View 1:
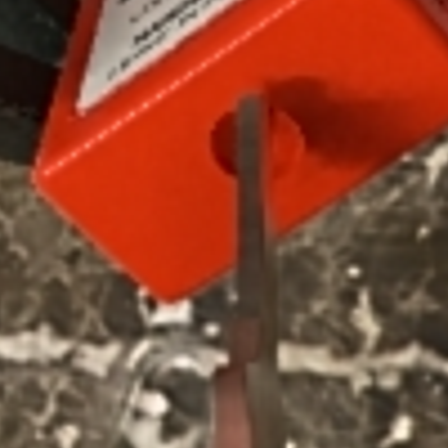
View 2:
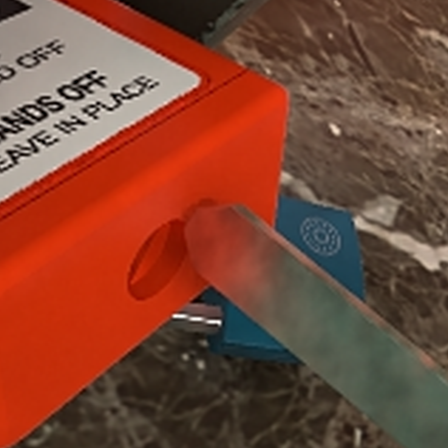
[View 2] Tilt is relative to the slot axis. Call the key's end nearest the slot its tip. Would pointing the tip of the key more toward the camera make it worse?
Yes

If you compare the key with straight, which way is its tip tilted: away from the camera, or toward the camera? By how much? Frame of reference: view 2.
Toward the camera, 3 degrees

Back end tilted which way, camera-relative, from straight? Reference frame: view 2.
Away from the camera.

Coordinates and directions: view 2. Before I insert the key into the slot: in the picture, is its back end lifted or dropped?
Dropped

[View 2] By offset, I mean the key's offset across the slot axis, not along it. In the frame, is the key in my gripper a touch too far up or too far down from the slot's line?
up

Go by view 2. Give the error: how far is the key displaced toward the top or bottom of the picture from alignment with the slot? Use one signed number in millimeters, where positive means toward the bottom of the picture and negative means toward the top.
-4.9 mm

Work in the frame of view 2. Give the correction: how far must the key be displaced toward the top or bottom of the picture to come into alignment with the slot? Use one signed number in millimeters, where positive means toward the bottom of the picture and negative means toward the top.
+4.9 mm
